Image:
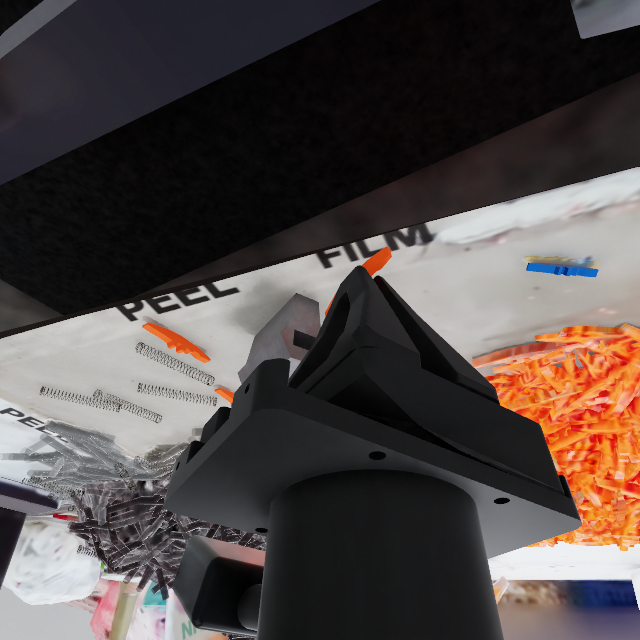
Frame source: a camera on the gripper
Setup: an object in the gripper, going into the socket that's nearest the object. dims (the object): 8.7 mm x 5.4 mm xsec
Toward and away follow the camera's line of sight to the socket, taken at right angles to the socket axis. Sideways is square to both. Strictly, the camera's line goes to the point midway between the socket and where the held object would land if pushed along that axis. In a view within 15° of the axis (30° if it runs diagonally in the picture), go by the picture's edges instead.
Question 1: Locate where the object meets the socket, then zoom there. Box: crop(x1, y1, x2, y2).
crop(260, 290, 360, 390)
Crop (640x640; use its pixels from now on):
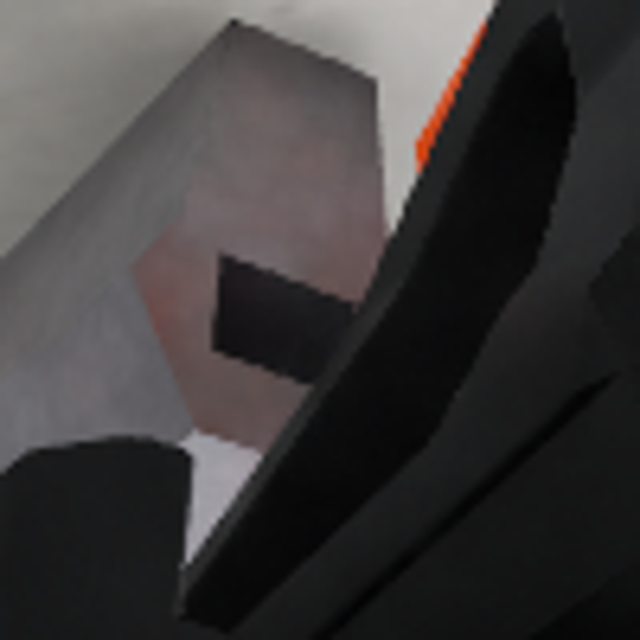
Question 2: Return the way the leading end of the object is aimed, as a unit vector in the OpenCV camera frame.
[-0.54, 0.55, 0.64]
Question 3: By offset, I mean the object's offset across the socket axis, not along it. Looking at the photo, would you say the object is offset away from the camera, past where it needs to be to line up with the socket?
Yes
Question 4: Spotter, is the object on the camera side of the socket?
No
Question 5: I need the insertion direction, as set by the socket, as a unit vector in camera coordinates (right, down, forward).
[-0.53, 0.47, 0.70]
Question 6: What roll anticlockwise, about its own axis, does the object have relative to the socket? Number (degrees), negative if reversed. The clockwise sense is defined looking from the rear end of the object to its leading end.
+5.3
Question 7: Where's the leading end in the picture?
[424, 175]
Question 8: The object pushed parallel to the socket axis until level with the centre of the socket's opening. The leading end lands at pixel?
[301, 283]
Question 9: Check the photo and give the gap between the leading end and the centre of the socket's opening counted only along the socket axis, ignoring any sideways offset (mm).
17.9 mm
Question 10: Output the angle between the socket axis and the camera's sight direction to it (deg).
42.2°
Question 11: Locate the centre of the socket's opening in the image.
[284, 326]
